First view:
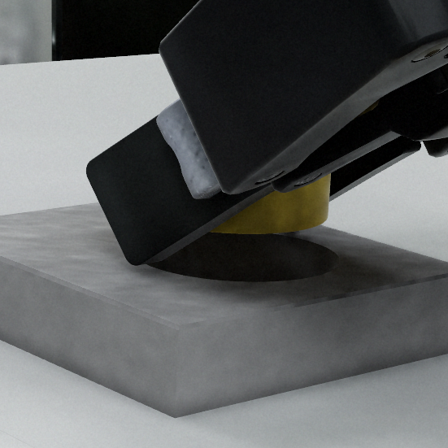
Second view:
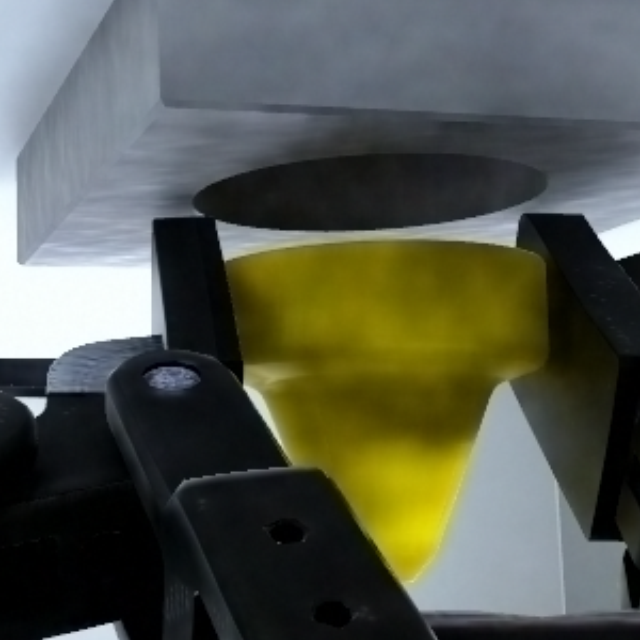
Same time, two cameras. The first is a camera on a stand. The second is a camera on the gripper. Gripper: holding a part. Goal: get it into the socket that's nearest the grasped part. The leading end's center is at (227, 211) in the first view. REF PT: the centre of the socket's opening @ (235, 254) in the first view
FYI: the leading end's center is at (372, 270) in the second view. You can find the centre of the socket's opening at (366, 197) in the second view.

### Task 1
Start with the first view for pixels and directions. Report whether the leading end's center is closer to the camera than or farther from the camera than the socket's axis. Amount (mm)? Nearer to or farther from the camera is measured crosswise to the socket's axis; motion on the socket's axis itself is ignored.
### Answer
farther, 0.7 mm
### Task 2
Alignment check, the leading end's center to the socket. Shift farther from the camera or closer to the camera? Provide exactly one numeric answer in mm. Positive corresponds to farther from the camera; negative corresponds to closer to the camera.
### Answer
-0.7
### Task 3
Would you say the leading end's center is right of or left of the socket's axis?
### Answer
left
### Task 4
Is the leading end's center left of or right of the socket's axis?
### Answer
left
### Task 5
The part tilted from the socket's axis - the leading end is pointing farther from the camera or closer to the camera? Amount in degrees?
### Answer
closer, 0.6°
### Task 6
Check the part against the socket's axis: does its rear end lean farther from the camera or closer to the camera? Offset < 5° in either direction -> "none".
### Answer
none
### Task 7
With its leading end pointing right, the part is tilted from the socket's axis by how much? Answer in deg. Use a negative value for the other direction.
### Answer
-0.4
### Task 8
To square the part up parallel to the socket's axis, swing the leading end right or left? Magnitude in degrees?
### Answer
right, 0.4°
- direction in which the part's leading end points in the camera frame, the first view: [-0.05, 0.98, 0.20]
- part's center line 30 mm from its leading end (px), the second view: (380, 534)
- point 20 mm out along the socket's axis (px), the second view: (374, 371)
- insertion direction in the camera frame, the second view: [-0.02, -0.99, 0.13]
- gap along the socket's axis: 8.2 mm
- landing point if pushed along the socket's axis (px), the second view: (368, 200)
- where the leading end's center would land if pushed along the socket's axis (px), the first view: (225, 252)
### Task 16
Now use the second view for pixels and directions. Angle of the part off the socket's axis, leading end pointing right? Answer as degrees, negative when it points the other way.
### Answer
0.7
